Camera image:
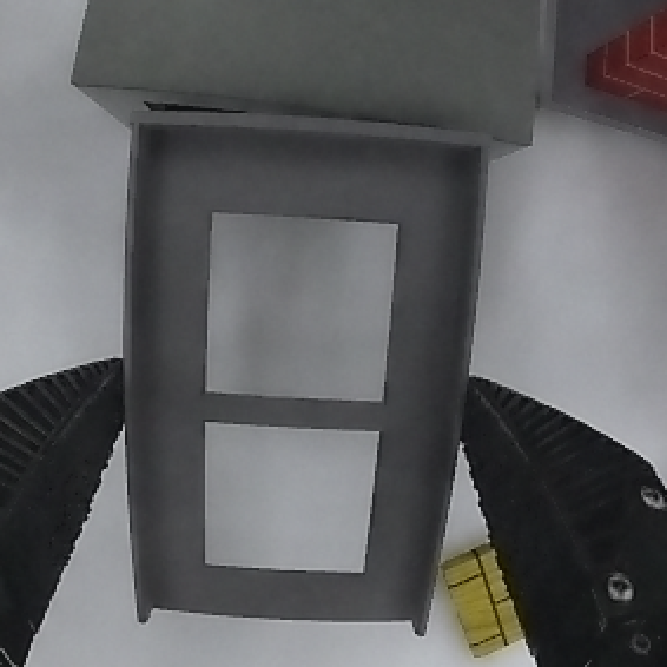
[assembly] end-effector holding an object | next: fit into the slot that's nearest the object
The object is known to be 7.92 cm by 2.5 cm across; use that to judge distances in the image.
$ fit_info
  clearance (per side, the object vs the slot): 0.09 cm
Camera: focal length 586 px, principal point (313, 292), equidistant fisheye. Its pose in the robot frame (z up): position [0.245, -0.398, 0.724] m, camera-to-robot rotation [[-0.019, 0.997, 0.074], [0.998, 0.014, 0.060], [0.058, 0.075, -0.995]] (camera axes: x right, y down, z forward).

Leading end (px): (311, 125)
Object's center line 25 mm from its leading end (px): (304, 231)
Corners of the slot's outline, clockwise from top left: (142, 101), (453, 143), (428, 158), (162, 123)
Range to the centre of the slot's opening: 16.3 cm
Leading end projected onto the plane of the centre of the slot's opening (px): (313, 109)
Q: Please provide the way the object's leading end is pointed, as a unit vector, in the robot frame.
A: [-1.00, 0.04, 0.06]
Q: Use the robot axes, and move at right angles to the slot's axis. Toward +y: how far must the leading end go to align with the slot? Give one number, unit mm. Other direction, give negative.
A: -3.0
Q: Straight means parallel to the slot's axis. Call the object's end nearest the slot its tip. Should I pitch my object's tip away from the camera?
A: Yes.
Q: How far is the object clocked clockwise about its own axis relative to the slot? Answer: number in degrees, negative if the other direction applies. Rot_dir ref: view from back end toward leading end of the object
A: -1
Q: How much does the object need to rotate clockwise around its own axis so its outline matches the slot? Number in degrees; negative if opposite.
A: 1
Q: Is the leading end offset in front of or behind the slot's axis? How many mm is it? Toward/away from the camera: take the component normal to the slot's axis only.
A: Unclear from this view: probably between 29.0 mm in front and 15.0 mm in front. I'd look again from closer, or from another side.
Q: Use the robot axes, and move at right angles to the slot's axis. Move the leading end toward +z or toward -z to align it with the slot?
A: -z
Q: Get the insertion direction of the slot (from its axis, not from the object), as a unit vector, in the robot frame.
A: [-0.99, 0.11, 0.00]
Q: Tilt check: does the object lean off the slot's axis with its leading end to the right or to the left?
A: Left
